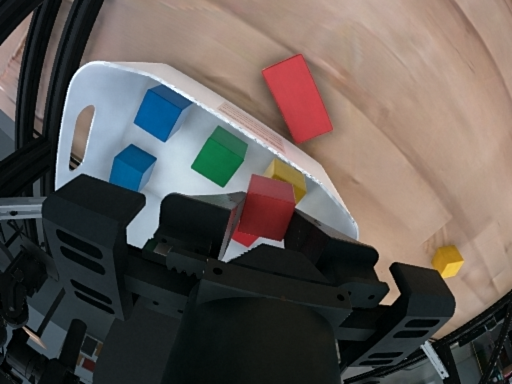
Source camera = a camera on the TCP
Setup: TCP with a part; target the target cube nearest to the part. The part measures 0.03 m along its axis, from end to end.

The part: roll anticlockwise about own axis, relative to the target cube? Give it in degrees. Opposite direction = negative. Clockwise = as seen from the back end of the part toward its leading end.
16.4
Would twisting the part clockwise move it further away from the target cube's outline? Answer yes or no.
No
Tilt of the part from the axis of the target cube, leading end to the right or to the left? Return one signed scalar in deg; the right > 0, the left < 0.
-1.2
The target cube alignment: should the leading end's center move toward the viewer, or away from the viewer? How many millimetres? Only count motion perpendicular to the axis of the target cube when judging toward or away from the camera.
away, 7 mm
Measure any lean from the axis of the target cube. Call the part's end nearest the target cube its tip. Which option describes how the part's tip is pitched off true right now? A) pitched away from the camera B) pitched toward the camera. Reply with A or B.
A
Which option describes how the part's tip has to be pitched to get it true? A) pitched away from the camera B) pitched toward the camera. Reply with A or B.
B
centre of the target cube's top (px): (280, 197)
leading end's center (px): (266, 196)
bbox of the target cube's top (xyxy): [253, 173, 307, 218]
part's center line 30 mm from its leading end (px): (265, 218)
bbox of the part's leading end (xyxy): [242, 172, 293, 218]
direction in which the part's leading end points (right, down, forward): [0.06, -0.44, 0.90]
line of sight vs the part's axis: 27.1°
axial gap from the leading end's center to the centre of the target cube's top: 9 mm
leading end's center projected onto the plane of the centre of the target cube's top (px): (267, 189)
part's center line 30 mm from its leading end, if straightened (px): (264, 223)
